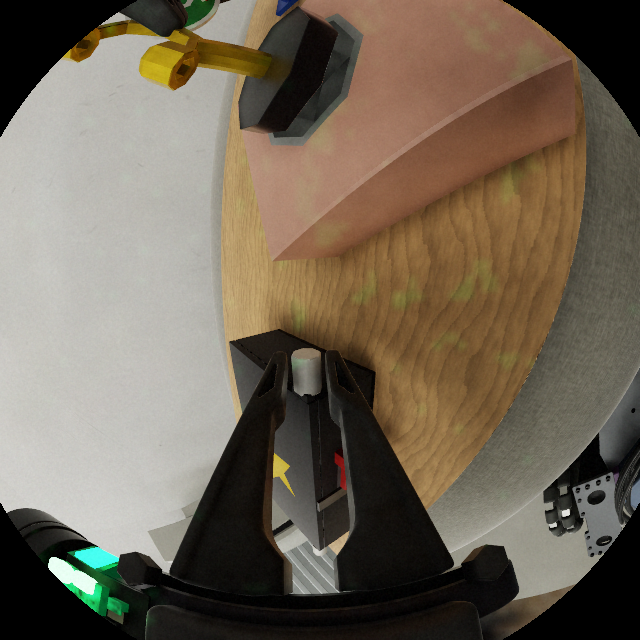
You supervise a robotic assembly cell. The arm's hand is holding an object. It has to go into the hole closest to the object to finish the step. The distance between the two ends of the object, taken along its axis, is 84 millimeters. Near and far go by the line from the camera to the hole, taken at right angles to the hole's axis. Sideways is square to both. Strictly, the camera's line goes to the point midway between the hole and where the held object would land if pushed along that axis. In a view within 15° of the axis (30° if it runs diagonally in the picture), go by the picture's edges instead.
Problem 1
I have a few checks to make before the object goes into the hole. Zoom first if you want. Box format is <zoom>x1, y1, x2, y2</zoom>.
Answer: <zoom>140, 0, 410, 270</zoom>
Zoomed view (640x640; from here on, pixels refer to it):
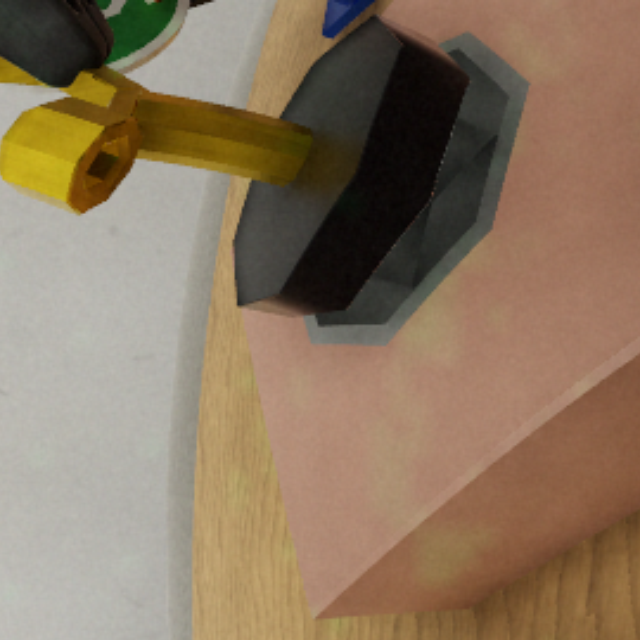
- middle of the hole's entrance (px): (381, 184)
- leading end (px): (360, 177)
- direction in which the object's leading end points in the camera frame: [0.81, -0.12, 0.58]
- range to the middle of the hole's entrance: 10.0 cm
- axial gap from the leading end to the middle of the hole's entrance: 3 mm
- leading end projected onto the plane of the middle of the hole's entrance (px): (381, 184)
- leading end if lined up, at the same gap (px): (361, 178)
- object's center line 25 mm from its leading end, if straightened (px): (191, 136)

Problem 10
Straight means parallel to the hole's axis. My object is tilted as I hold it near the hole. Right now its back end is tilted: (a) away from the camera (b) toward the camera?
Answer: a
